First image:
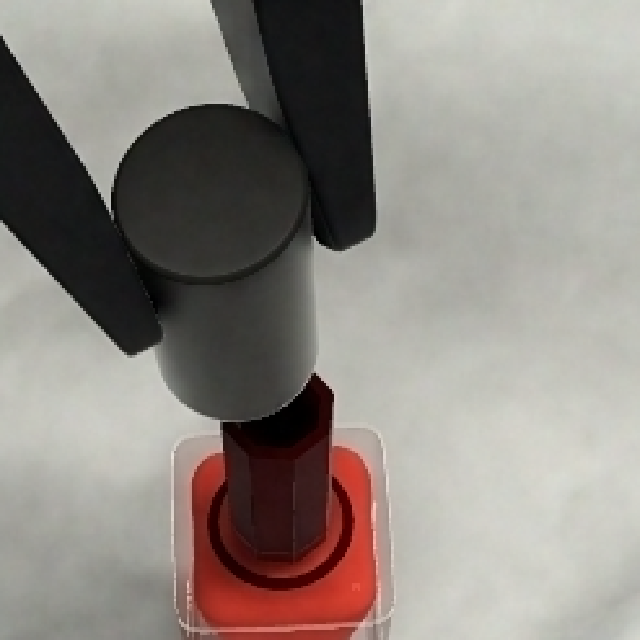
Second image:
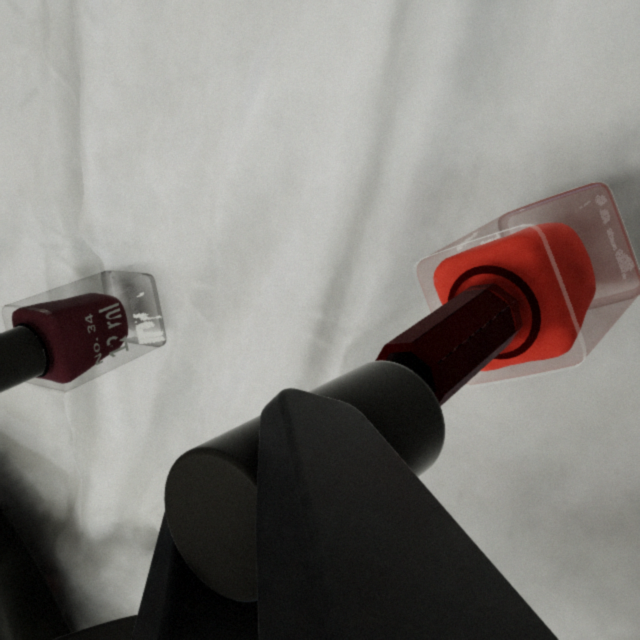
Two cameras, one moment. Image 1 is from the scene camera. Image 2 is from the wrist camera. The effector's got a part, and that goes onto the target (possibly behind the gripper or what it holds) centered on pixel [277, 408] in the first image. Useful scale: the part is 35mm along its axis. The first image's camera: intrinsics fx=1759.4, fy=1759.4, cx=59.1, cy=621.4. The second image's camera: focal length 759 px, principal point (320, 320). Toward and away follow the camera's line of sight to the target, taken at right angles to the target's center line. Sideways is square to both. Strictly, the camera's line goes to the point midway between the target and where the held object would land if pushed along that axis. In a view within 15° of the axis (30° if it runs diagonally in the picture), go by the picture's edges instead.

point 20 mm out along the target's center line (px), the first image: (274, 318)
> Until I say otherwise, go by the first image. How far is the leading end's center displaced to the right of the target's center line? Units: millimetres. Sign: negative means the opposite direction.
-3.9
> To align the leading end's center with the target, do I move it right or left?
right
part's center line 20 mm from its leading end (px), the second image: (304, 473)
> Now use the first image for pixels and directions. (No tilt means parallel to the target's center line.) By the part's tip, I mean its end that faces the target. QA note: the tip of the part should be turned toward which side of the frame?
Left
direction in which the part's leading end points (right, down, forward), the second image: [0.58, -0.22, 0.78]
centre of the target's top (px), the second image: (407, 380)
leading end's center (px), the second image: (390, 418)
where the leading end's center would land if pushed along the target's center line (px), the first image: (241, 399)
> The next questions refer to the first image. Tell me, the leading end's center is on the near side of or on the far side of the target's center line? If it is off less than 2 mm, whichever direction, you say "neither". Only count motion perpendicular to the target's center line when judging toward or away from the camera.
neither
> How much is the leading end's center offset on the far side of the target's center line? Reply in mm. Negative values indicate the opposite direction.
1.5
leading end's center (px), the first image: (237, 346)
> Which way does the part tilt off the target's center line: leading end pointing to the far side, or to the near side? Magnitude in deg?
6 deg to the far side
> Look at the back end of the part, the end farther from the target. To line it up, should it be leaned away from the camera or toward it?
Away
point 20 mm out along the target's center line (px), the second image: (334, 437)
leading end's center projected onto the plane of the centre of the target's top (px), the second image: (432, 384)
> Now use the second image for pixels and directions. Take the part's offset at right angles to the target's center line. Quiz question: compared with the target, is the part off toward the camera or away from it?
Toward it
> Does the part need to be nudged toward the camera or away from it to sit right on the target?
Away from it
